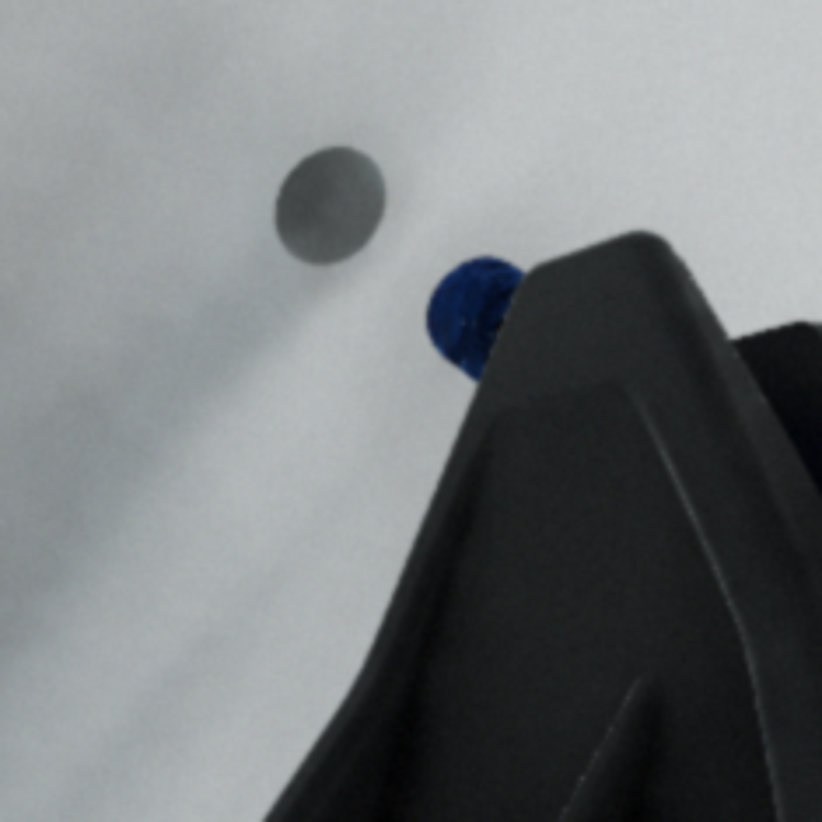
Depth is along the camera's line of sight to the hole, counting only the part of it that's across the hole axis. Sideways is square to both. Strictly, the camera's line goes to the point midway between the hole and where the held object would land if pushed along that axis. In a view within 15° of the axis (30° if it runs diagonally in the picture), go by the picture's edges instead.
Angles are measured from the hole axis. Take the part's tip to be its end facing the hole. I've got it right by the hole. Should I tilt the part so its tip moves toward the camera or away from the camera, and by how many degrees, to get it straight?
Tip toward the camera, 8°
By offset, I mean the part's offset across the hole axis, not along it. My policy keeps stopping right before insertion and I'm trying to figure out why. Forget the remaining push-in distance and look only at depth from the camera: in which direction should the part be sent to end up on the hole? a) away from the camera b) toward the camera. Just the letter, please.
b
